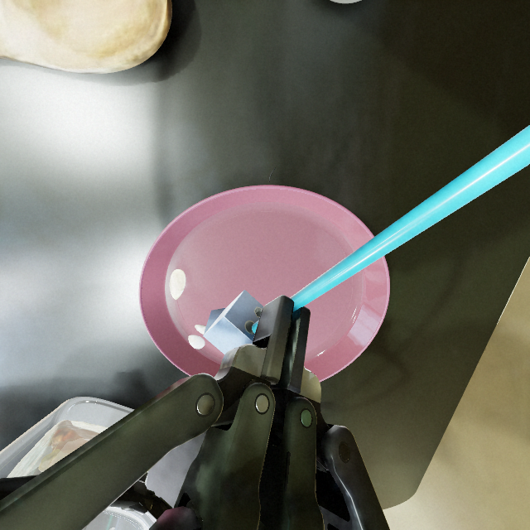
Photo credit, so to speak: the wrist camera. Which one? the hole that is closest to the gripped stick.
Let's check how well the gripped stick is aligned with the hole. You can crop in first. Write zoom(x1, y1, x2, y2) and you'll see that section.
zoom(210, 270, 310, 370)
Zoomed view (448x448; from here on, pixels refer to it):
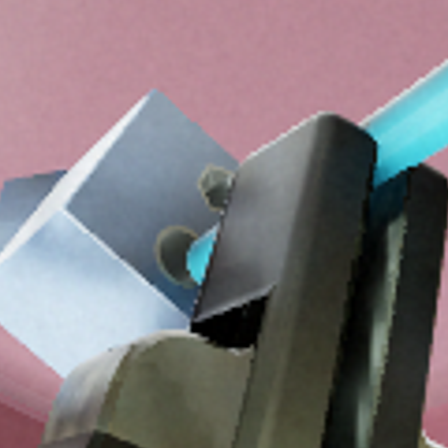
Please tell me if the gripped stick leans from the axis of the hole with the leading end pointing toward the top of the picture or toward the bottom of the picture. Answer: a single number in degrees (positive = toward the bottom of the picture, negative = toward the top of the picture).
-1
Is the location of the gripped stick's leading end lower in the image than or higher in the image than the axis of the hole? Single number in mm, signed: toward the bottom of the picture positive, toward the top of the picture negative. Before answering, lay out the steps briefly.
Leading end at (206, 265), hole at (182, 255)
Gap along the axis ≈ 3.7 mm
Pushed straight in, it lands at (192, 274)
Its miss has a component of 21.2 px toward the bottom of the picture
Scale that way ≈ 7.07 px/mm
Offset = 21.2 / 7.07 = 3.0 mm
Final answer: 3.0
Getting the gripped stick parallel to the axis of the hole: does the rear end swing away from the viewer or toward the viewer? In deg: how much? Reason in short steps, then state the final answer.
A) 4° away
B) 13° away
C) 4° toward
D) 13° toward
If it were straight, the gripped stick would be seen about 40° from end-on
It's seen about 36° from end-on
Its rear end leans 40 - 36 = 4° toward the viewer, so its leading end points away from the viewer
Final answer: A
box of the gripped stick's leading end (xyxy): [184, 240, 228, 290]
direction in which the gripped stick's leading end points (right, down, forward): [-0.53, 0.55, 0.65]
